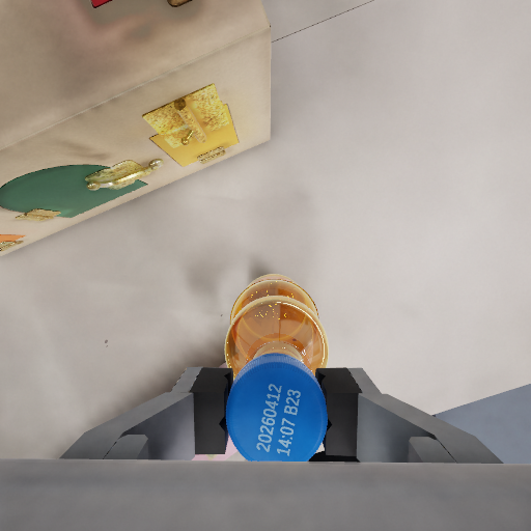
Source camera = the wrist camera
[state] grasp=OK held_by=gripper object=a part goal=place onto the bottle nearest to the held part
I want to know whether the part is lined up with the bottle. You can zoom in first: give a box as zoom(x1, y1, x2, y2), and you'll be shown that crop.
zoom(180, 280, 420, 520)
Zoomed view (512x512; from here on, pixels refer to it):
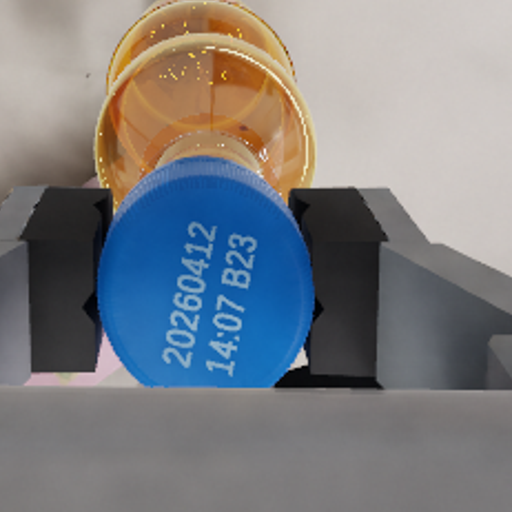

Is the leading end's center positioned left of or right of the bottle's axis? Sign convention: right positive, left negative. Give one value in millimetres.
-1.4

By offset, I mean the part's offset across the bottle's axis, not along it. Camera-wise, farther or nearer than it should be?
Nearer

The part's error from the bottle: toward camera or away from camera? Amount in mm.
Toward camera, 11.4 mm.

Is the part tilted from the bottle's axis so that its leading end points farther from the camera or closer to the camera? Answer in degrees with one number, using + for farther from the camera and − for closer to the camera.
13.0

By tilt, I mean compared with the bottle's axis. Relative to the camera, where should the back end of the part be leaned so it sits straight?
Away from the camera

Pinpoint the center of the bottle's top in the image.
[209, 211]

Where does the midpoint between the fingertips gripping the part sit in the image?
[200, 226]

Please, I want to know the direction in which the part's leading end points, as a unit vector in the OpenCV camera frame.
[0.03, 0.13, 0.99]

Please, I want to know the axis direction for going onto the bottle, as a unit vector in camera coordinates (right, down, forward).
[0.01, -0.09, 1.00]

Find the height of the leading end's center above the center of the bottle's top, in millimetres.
32.0 mm

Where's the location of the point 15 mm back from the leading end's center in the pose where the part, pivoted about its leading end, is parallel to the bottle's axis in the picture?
[206, 325]

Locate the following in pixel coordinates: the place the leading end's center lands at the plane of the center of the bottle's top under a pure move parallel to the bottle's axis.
[199, 159]
